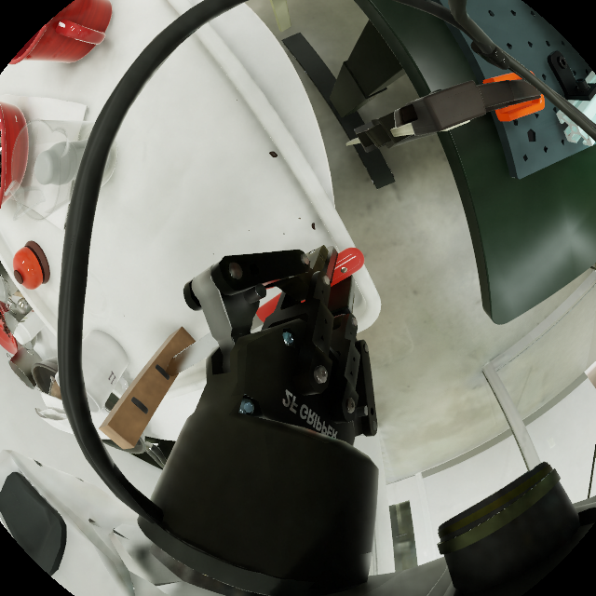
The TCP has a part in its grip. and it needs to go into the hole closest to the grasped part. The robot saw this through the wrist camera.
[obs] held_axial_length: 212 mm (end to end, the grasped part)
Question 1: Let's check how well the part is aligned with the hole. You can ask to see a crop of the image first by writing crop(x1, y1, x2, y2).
crop(120, 320, 220, 420)
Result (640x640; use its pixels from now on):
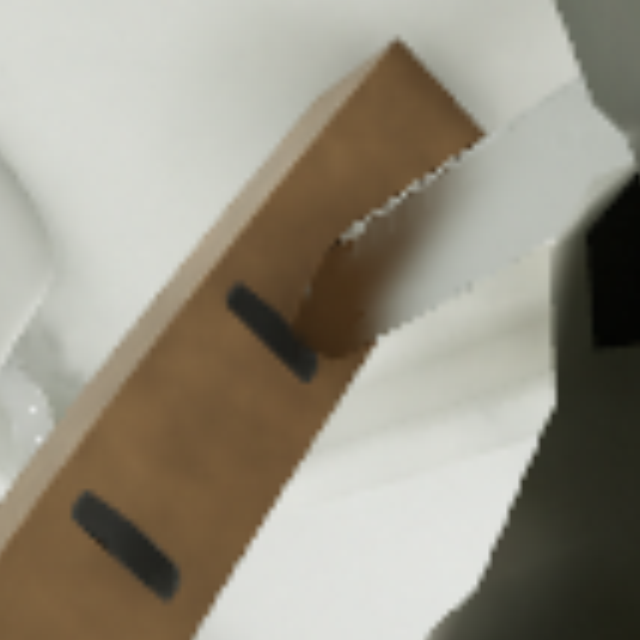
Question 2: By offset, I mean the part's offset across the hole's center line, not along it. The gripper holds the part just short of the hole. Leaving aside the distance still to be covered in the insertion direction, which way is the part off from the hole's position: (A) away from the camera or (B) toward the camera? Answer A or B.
A
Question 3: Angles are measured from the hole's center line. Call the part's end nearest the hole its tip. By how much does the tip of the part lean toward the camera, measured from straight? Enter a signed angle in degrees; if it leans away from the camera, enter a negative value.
4°
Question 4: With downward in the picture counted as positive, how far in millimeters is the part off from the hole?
+3 mm
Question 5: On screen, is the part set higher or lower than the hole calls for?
lower
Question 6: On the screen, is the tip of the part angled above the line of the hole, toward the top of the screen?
No
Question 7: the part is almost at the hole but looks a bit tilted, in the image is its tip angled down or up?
its tip is angled down.
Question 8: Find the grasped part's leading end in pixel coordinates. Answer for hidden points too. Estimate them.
x=298, y=341
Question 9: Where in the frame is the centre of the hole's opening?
x=274, y=331
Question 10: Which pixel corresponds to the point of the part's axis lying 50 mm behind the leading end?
x=489, y=218
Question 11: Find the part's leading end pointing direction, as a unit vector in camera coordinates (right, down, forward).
[-0.82, 0.51, 0.27]
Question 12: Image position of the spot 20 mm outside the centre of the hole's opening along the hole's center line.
x=338, y=292
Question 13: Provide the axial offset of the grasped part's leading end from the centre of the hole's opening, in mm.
2 mm
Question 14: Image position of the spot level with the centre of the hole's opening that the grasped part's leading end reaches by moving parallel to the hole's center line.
x=292, y=344
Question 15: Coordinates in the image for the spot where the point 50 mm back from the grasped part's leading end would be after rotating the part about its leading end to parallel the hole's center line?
x=478, y=236
